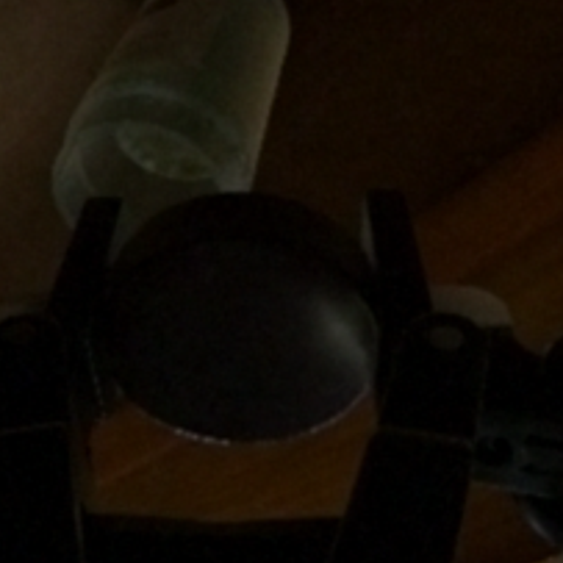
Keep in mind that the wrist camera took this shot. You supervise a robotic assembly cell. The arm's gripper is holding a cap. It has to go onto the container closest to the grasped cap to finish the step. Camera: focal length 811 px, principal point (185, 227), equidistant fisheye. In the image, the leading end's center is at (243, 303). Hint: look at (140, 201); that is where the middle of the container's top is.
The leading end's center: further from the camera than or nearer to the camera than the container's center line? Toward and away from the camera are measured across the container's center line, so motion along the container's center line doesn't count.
Nearer
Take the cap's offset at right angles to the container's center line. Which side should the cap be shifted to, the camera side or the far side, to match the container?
The far side, 14.0 mm.
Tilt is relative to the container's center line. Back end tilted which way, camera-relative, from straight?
Toward the camera.
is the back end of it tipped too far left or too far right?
right
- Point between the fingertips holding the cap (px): (247, 233)
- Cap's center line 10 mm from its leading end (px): (240, 345)
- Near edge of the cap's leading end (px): (284, 195)
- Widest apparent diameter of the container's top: 187 px
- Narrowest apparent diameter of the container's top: 140 px
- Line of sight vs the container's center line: 41°
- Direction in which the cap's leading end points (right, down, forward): [0.09, -0.58, 0.81]
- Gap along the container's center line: 32.7 mm
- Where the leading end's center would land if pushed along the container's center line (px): (269, 185)
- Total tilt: 8°
